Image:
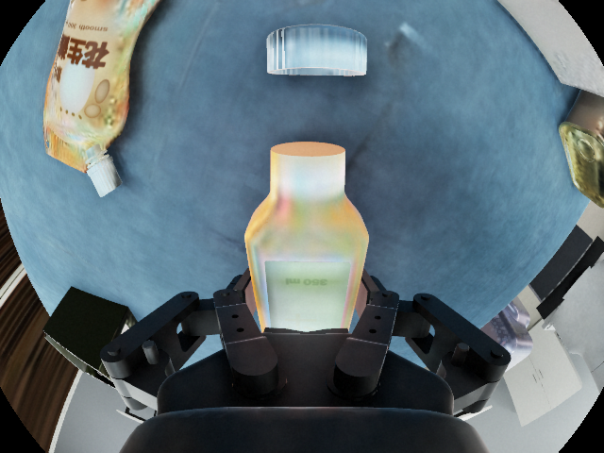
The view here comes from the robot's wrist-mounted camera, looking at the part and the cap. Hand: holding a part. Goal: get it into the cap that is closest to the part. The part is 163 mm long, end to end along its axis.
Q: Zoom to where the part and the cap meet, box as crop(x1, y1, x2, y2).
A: crop(170, 0, 500, 330)
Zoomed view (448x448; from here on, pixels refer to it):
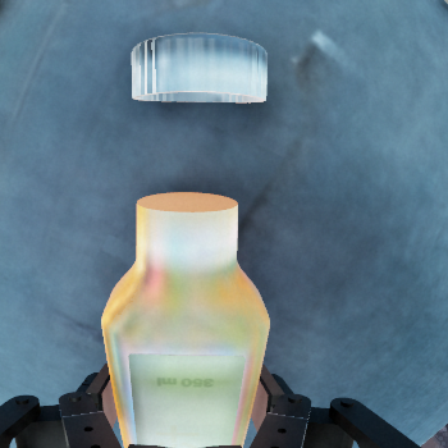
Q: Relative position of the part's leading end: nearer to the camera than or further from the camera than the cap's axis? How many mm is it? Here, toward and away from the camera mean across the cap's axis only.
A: Unclear from this view: somewhere between 12 mm nearer and 8 mm further. I'd look again from closer, or from another side.
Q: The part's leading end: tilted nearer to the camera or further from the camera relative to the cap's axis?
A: Further
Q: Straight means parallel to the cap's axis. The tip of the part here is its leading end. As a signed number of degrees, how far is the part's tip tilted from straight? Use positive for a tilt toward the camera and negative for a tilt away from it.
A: -2°
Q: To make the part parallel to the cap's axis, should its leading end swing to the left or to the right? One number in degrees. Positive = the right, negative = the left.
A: 0
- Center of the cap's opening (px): (199, 97)
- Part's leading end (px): (187, 200)
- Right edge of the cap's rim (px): (260, 101)
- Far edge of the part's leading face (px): (188, 192)
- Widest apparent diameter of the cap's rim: 122 px
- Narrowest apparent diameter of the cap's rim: 10 px
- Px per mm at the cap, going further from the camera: 0.3
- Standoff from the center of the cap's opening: 34 mm
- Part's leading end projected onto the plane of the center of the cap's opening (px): (187, 97)
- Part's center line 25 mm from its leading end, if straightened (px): (186, 268)
